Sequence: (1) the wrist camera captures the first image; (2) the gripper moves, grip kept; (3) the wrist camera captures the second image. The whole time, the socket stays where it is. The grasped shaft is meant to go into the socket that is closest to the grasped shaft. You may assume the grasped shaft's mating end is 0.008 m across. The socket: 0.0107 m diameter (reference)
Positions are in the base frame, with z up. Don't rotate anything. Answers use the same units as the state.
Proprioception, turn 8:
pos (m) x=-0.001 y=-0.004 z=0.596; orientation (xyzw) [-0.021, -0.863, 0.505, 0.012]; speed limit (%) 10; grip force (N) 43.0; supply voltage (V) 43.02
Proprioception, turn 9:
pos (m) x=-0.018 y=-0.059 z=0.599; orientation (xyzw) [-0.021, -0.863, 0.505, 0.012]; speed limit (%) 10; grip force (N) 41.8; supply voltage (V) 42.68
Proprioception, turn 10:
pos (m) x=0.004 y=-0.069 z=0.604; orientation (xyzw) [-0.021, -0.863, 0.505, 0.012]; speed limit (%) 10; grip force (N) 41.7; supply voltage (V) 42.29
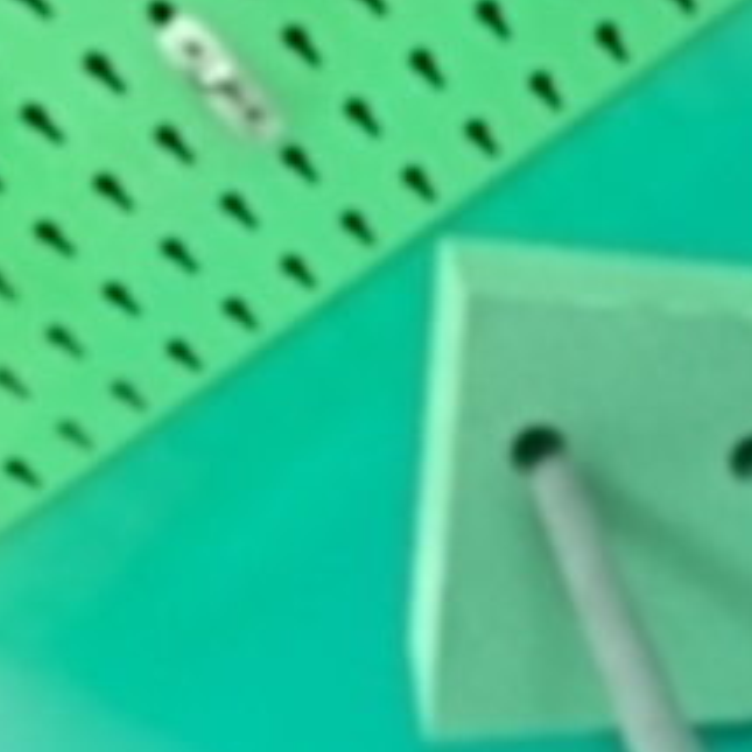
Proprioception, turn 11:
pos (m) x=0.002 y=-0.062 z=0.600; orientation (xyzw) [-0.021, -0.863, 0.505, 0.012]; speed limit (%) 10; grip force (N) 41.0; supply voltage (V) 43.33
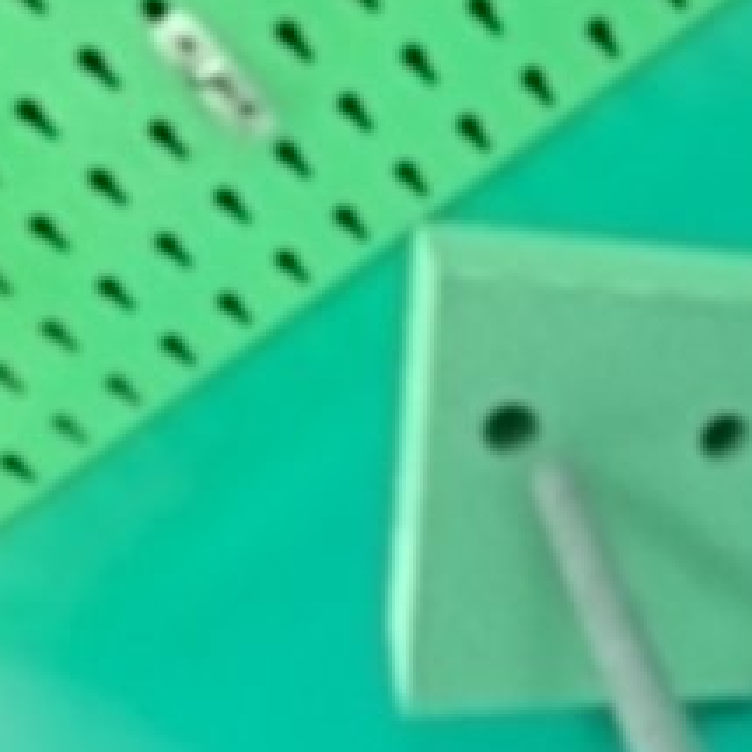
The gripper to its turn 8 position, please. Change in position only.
x=-0.003 y=0.058 z=-0.004
